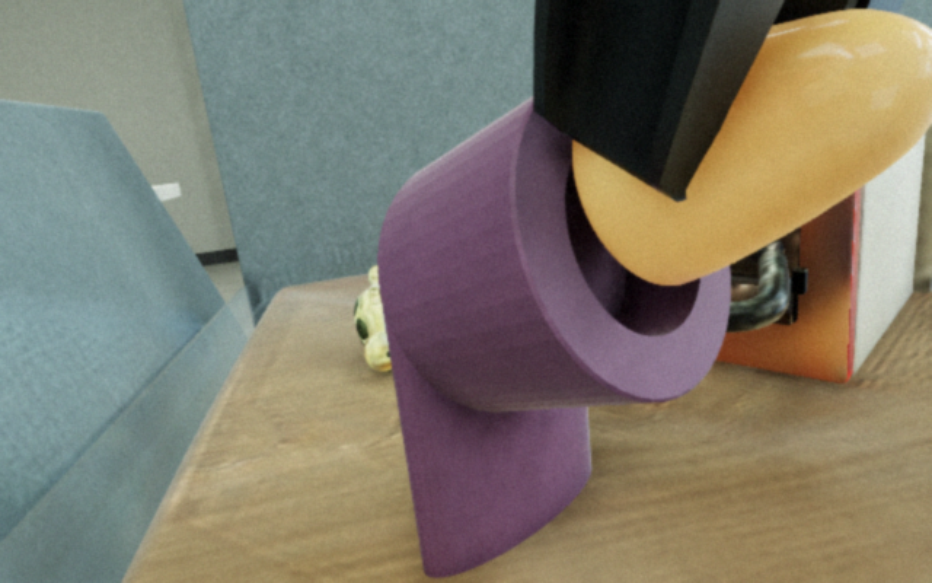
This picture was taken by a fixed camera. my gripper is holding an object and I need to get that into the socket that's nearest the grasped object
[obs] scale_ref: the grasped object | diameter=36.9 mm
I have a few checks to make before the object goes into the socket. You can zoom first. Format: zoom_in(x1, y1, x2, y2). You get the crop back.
zoom_in(392, 0, 932, 540)
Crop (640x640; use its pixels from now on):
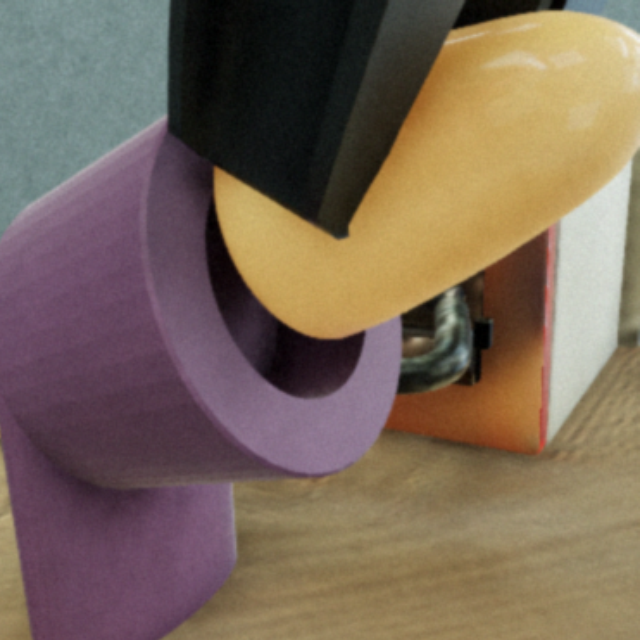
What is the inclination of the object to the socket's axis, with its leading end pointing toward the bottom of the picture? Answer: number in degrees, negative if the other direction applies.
2
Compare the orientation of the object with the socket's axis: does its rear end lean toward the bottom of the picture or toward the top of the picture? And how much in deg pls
up, 2°
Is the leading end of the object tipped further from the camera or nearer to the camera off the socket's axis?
further
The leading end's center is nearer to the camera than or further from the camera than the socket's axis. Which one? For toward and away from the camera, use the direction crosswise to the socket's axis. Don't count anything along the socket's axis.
further
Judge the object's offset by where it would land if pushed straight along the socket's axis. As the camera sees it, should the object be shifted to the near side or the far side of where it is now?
the near side
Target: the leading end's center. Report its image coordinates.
[298, 222]
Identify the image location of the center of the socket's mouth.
[293, 274]
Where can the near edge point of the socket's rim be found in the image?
[217, 306]
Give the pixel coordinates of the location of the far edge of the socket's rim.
[354, 249]
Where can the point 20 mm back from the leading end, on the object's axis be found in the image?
[420, 167]
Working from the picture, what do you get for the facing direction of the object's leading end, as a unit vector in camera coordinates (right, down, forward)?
[-0.53, 0.21, 0.82]
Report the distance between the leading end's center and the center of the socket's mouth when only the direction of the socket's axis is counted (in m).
0.0018 m
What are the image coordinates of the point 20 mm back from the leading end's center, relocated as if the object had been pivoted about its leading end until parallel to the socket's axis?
[427, 170]
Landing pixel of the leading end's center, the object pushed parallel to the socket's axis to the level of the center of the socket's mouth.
[288, 226]
